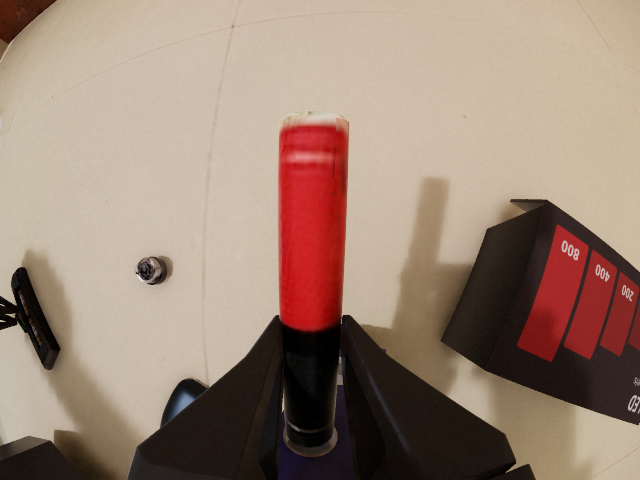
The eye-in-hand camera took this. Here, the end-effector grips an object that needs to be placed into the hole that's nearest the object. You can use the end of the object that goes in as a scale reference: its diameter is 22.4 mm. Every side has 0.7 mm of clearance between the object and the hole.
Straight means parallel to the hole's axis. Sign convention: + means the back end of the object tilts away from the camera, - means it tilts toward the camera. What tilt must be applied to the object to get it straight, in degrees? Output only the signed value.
-5
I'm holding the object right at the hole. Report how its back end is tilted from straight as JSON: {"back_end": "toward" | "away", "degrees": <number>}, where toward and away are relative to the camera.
{"back_end": "away", "degrees": 5}
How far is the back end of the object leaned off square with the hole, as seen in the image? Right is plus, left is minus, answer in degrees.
-4°
